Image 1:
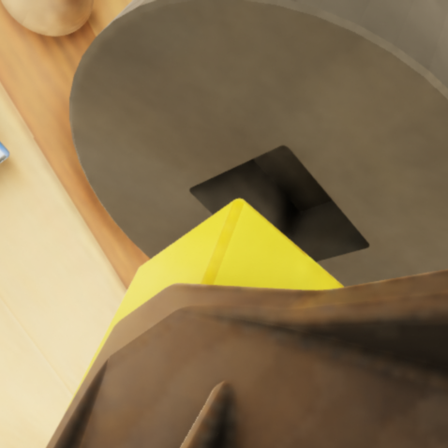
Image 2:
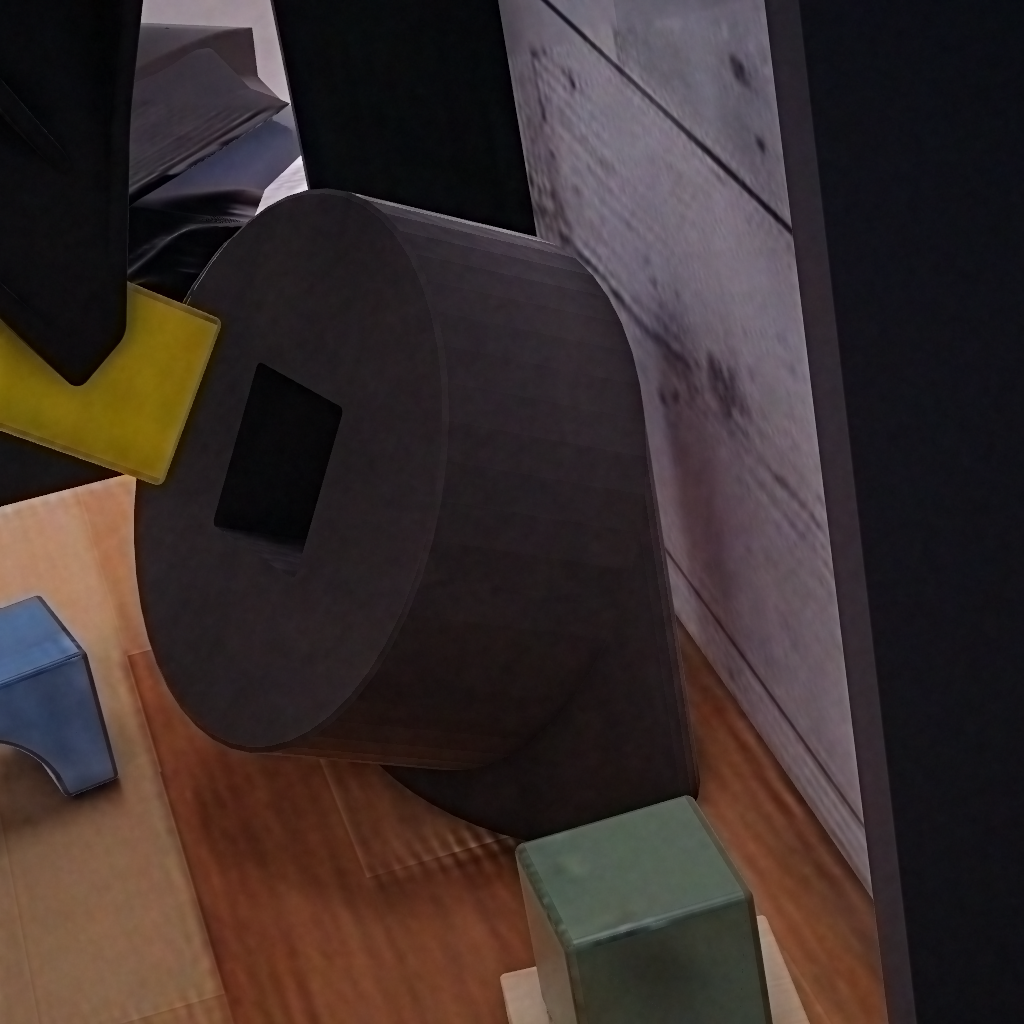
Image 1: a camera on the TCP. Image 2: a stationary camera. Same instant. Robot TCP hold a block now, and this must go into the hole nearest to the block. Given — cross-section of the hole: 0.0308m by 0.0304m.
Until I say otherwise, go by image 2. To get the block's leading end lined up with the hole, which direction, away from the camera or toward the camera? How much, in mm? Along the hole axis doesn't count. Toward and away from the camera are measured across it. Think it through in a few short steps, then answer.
Image 2: leading end at (151, 389), hole at (276, 468)
Image 1: leading end at (247, 281), hole at (278, 217)
Let g be the gap along the axis, d the offset away from image 2's camera, and s the offset downward in image 2
s ≈ -9.8 mm
In image 2 it looks 22.8 mm out along the axis: 0.85 g + 0.53 d + 0.01 s = 22.8
In image 1 it looks 0.0 mm across the axis (right is positive): -0.94 d - 0.35 s = 0.0
Solving: g = 24.7 mm, d = 3.6 mm
Answer: 3.6 mm toward

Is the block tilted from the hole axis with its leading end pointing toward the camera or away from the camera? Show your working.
If it were straight, the block would be seen about 61° from end-on
It's seen about 59° from end-on
Its rear end leans 61 - 59 = 2° toward the camera, so its leading end points away from the camera
Answer: away

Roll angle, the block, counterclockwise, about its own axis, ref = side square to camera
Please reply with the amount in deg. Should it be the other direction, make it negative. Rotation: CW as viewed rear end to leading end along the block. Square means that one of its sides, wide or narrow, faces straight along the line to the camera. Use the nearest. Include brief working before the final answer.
Across its leading end, its midline runs from (121, 470) to (181, 307)
Square to the camera, that would run from (121, 470) to (182, 307)
So it's rolled about 1° counterclockwise
Answer: 1

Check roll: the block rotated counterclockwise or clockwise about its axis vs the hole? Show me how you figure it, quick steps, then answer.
Across its leading end, its midline runs from (121, 470) to (181, 307)
Matched to the hole, that would run from (117, 468) to (186, 309)
So it's rolled about 6° counterclockwise
Answer: counterclockwise

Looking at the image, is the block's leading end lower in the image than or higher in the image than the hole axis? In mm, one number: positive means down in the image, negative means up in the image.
-9.8

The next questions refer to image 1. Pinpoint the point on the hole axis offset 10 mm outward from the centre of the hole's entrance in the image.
(262, 251)

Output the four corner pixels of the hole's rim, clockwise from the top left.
(187, 189), (285, 143), (371, 246), (272, 273)

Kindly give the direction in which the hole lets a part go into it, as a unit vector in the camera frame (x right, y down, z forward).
[0.30, -0.76, 0.58]

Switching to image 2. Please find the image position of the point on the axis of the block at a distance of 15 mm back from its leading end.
(78, 361)

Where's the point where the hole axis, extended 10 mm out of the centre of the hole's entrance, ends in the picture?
(227, 460)

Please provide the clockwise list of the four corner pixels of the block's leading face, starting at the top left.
(139, 294), (226, 320), (164, 488), (80, 454)

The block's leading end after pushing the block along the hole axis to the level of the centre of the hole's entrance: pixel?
(274, 410)

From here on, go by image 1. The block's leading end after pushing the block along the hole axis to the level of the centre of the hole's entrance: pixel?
(291, 188)

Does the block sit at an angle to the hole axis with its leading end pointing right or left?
left

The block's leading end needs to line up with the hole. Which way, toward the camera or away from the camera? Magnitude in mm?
10.5 mm away

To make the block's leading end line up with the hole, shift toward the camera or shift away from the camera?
away
